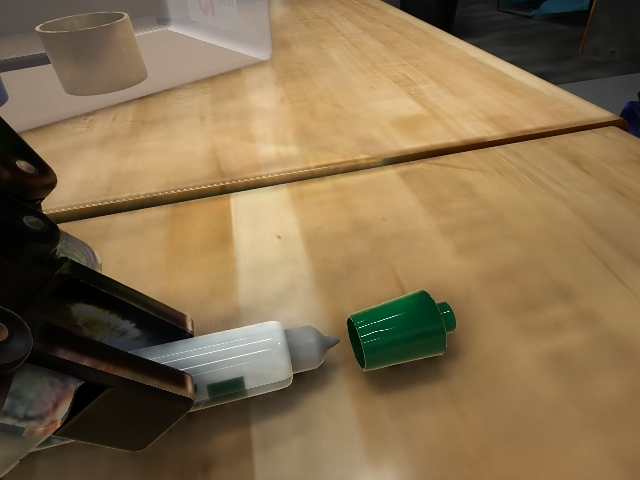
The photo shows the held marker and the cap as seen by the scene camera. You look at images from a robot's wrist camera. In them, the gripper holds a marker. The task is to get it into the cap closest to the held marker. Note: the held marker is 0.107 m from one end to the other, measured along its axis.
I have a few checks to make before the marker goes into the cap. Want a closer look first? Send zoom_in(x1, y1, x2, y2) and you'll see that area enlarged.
zoom_in(150, 220, 410, 480)
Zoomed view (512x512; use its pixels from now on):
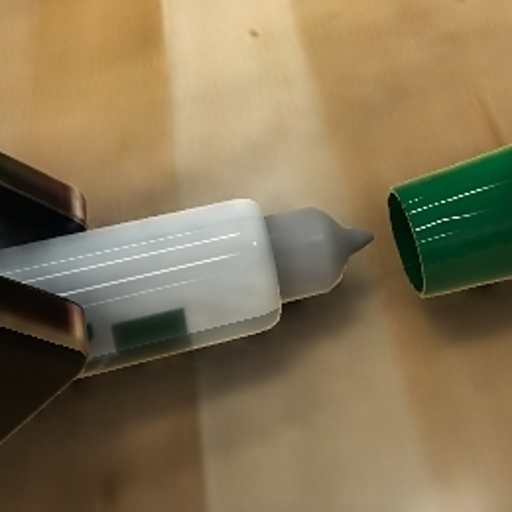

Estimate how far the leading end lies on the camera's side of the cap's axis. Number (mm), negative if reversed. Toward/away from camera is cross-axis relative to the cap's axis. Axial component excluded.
-4.4

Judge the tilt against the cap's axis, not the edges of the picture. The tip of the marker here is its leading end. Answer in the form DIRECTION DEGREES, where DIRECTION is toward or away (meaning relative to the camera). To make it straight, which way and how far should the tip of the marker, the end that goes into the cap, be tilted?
toward 4

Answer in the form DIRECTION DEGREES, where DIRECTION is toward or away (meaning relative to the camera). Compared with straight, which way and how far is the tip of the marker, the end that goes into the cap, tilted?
away 4

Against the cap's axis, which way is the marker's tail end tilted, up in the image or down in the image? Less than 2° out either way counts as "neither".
up

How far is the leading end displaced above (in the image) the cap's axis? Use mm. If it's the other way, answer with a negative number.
2.0

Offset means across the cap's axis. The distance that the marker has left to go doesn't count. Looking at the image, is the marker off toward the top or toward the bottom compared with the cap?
It's off toward the top of the image.
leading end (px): [372, 235]
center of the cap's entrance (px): [405, 242]
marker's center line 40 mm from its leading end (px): [78, 303]
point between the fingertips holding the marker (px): [41, 317]
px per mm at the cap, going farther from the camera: 1.4
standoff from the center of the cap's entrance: 3.3 mm
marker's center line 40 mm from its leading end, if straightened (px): [84, 318]
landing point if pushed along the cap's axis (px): [395, 229]
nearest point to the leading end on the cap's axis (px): [381, 248]
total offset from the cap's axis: 4.8 mm
